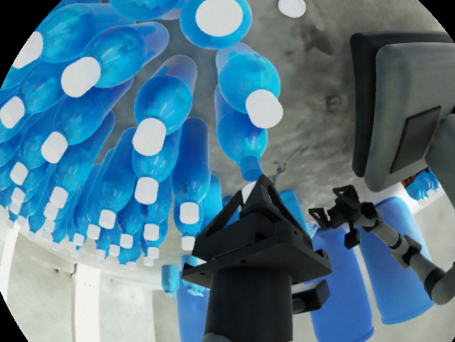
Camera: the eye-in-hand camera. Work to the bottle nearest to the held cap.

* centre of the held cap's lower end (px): (256, 190)
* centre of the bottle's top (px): (252, 175)
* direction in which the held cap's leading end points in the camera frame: [-0.14, -0.79, 0.59]
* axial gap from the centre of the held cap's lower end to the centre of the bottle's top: 28.6 mm
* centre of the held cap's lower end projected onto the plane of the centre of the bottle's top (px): (251, 170)
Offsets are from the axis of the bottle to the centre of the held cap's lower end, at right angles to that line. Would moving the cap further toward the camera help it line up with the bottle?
No
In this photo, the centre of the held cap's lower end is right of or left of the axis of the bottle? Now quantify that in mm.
0.3 mm left
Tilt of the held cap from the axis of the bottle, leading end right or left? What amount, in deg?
0°
